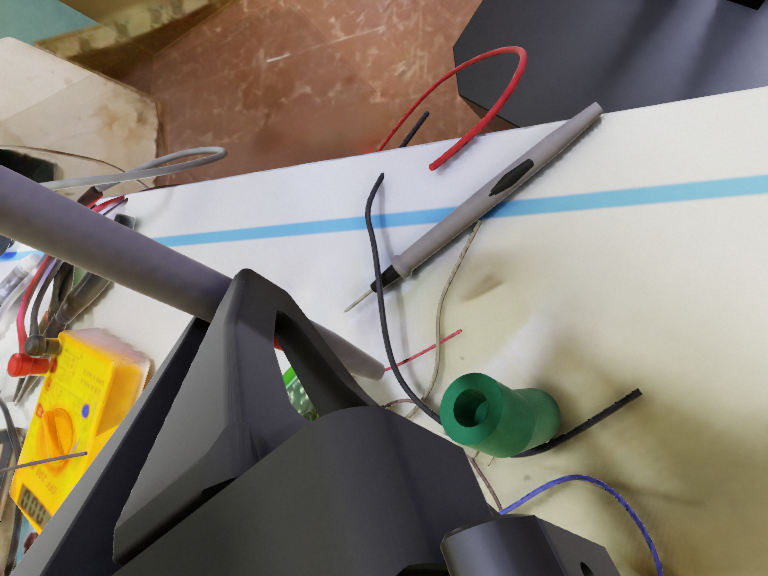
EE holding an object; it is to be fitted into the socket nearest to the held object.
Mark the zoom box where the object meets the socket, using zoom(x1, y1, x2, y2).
zoom(280, 240, 550, 510)
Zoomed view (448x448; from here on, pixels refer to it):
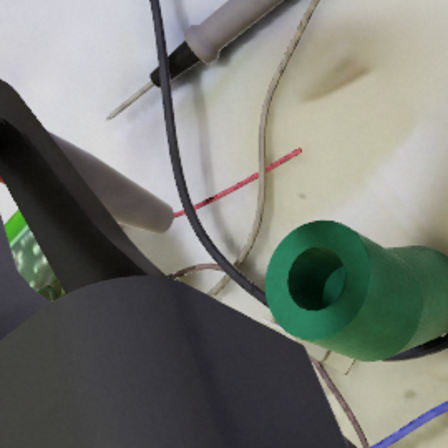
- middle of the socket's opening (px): (315,278)
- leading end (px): (161,218)
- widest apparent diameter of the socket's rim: 65 px
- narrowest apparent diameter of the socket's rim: 55 px
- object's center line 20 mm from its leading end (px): (94,188)
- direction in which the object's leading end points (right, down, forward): [0.56, 0.37, 0.74]
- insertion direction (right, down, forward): [0.61, 0.39, 0.69]
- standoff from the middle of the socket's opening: 46.5 mm
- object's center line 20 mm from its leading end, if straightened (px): (89,185)
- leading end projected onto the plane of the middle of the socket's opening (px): (292,278)
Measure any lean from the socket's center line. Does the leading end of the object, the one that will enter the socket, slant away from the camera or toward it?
away
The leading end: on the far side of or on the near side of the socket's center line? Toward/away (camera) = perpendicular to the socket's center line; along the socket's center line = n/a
far side
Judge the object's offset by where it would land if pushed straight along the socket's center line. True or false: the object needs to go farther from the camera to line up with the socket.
False
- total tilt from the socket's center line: 4°
